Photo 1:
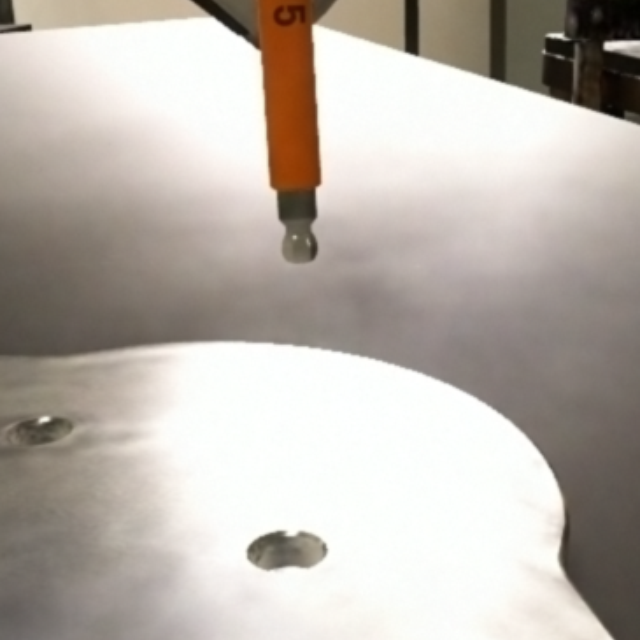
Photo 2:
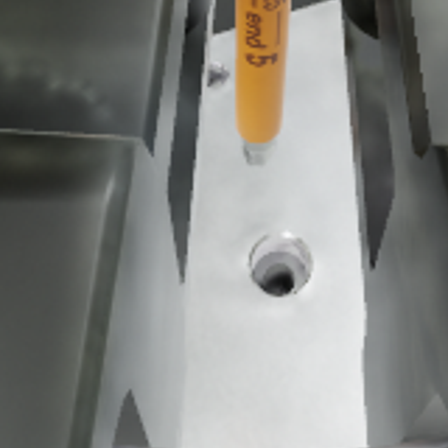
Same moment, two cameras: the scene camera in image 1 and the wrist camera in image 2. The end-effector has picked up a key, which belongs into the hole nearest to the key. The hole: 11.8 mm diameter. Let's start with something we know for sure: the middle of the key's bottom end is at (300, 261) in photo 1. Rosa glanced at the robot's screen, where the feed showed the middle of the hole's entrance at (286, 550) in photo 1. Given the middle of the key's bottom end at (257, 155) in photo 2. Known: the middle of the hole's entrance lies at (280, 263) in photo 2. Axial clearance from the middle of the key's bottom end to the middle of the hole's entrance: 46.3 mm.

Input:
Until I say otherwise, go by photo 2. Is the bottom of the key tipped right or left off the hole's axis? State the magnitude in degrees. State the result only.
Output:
0 degrees
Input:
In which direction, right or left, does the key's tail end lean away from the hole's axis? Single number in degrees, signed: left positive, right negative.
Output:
0
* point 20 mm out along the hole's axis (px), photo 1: (280, 437)
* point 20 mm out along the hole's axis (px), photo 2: (284, 210)
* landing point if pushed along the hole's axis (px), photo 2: (252, 288)
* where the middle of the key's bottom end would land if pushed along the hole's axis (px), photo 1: (312, 531)
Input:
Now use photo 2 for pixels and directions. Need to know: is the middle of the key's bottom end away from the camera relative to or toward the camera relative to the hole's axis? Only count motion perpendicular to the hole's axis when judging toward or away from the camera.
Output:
toward
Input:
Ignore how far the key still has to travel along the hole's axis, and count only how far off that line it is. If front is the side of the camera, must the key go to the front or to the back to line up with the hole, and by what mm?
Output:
To the back, 5.1 mm.
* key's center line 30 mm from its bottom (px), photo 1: (288, 56)
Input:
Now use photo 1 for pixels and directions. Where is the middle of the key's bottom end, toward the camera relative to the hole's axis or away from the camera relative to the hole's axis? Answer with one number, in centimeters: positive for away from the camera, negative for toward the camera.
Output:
0.58
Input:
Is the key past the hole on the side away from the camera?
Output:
Yes
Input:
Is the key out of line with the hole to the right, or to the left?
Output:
right
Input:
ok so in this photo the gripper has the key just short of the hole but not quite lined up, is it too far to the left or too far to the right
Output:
too far to the right
